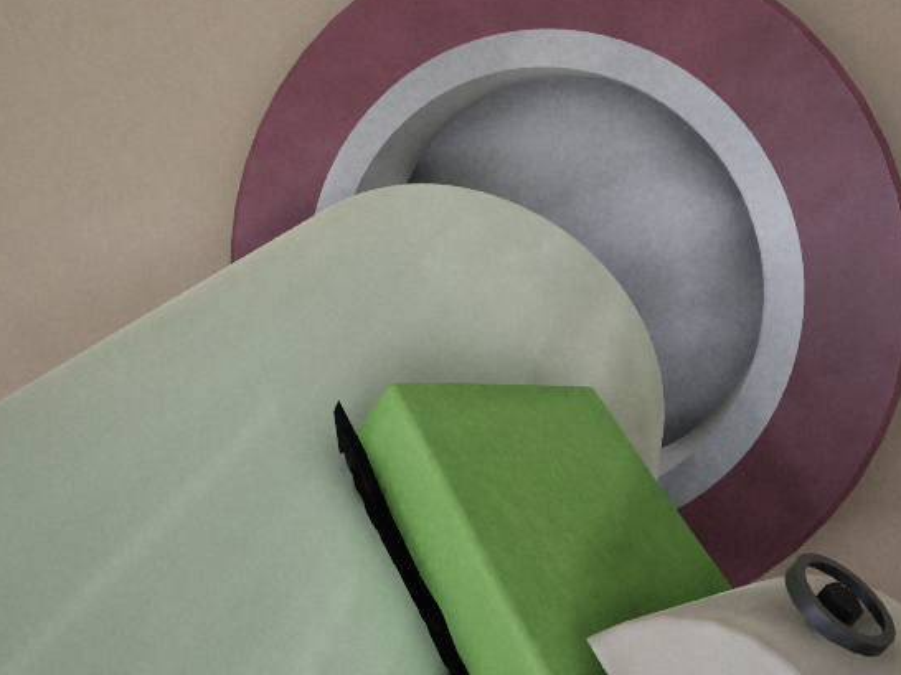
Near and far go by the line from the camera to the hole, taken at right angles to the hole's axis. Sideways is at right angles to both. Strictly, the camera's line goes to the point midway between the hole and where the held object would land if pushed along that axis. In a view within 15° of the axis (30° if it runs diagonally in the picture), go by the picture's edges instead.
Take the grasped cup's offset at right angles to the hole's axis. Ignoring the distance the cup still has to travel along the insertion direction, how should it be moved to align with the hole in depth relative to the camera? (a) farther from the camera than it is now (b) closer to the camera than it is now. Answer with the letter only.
b

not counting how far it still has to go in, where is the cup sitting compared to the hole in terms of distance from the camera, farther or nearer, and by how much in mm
farther, 13.8 mm

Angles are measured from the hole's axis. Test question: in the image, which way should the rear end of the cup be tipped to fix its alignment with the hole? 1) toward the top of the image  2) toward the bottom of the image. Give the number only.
1

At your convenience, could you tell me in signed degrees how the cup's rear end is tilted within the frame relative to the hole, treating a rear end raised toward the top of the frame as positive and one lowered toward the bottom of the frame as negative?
-14°

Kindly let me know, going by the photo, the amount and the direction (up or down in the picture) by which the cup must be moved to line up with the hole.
Up, 6.2 mm

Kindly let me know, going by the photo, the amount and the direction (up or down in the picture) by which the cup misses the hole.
Down, 6.2 mm
